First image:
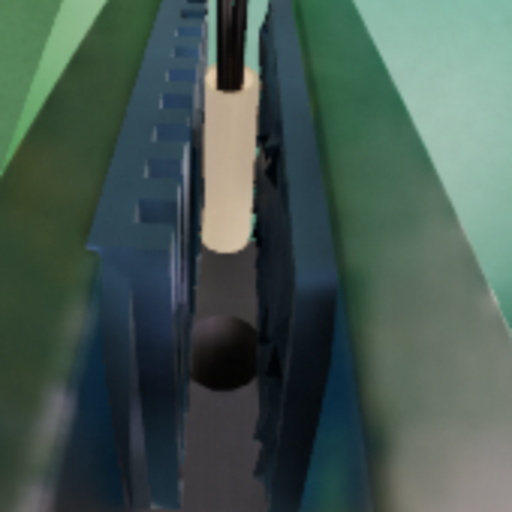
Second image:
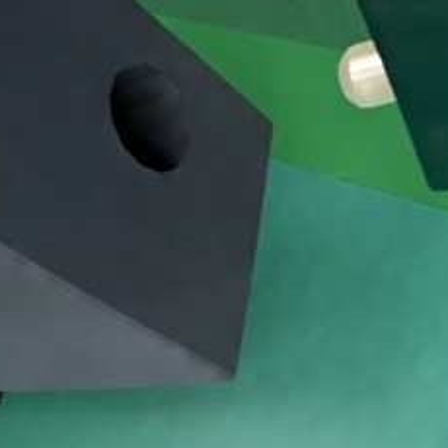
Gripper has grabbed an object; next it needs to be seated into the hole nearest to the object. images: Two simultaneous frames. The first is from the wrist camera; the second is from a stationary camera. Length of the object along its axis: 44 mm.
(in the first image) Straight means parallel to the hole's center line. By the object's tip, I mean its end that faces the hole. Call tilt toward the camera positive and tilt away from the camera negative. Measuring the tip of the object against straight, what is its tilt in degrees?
+7°
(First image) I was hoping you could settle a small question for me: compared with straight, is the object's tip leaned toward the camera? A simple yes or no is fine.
Yes
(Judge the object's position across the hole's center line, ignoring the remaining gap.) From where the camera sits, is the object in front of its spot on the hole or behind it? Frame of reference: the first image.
behind
